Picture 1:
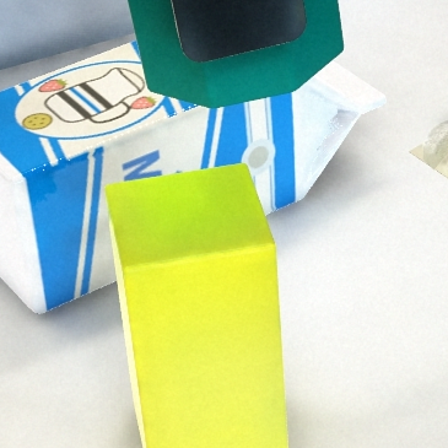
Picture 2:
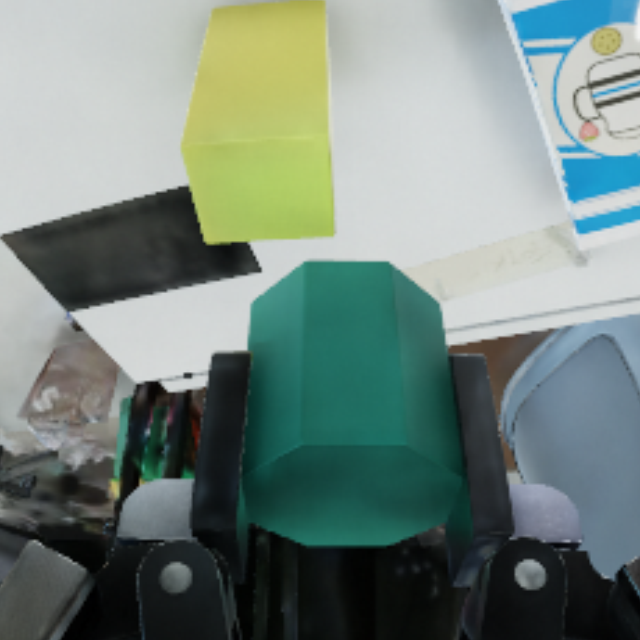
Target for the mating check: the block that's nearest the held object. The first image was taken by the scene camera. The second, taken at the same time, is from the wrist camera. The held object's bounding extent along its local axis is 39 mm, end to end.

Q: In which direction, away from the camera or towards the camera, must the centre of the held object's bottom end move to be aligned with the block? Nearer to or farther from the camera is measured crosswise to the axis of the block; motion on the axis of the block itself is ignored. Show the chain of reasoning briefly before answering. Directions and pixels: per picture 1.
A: Picture 1: leading end at [241, 52], block at [187, 212]
Picture 2: leading end at [346, 327], block at [261, 194]
Let g be the gap along the axis, d the offset away from picture 1's camera, and s the offset to the right in picture 1
s ≈ 13.1 mm
In picture 1 it looks 29.7 mm out along the axis: 0.82 g + 0.57 d - 0.01 s = 29.7
In picture 2 it looks 18.8 mm across the axis (right is positive): 1.0 d + 0.05 s = 18.8
Solving: g = 23.8 mm, d = 18.1 mm
Final answer: Towards

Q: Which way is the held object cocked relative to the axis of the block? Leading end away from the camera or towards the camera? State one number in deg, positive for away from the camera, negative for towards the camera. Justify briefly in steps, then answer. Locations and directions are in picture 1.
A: If it were straight, the held object would be seen about 60° from end-on
It's seen about 60° from end-on
Its rear end leans 60 - 60 = 0°
Final answer: 0

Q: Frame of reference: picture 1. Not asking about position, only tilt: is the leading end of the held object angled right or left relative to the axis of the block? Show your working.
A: Leading end at [241, 52]
10 mm back along its center line: [233, 6]
If it were straight, that would be at [238, 5]
The difference has a component of 5.0 px left
At about 5.29 px/mm, that's 5.0 / 5.29 = 0.9 mm
Its rear end leans asin(0.9 / 10) = 5° that way, so its leading end points right
Final answer: Right

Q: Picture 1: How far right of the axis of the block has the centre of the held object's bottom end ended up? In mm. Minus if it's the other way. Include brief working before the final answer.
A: Leading end at [241, 52], block at [187, 212]
Gap along the axis ≈ 23.8 mm
Pushed straight on, it lands at [248, 155]
Its miss has a component of 66.3 px right
Scale that way ≈ 5.07 px/mm
Offset = 66.3 / 5.07 = 13.1 mm
Final answer: 13.1
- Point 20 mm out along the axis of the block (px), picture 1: [178, 124]
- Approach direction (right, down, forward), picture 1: [0.07, 0.79, 0.60]
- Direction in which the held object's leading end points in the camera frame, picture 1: [0.16, 0.78, 0.61]
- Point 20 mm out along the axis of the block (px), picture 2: [256, 267]
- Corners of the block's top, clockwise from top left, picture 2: [177, 146], [330, 135], [336, 239], [203, 246]
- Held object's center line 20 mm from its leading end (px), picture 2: [348, 409]
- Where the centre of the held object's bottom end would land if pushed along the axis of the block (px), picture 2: [343, 241]
